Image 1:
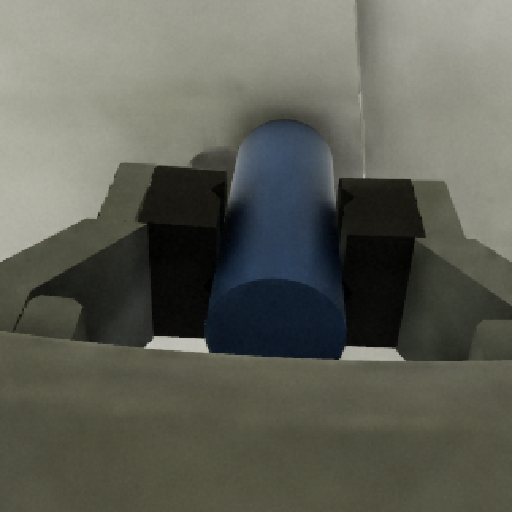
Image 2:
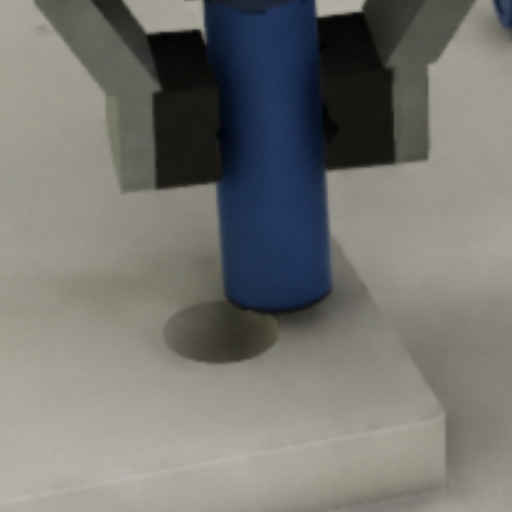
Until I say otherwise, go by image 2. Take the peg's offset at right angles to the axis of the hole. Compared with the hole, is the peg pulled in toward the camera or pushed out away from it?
Pushed out
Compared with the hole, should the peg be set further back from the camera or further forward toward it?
Further forward
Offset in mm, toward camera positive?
-8.2 mm
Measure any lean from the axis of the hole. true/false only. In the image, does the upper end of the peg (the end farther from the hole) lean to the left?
true
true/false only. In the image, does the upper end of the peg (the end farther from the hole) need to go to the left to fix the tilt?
false
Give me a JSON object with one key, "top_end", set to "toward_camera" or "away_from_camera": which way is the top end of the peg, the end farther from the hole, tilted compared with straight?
{"top_end": "away_from_camera"}
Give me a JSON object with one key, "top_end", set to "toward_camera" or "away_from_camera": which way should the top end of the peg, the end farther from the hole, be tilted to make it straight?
{"top_end": "toward_camera"}
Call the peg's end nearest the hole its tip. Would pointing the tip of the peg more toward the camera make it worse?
Yes
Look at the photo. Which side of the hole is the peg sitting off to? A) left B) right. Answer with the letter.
B
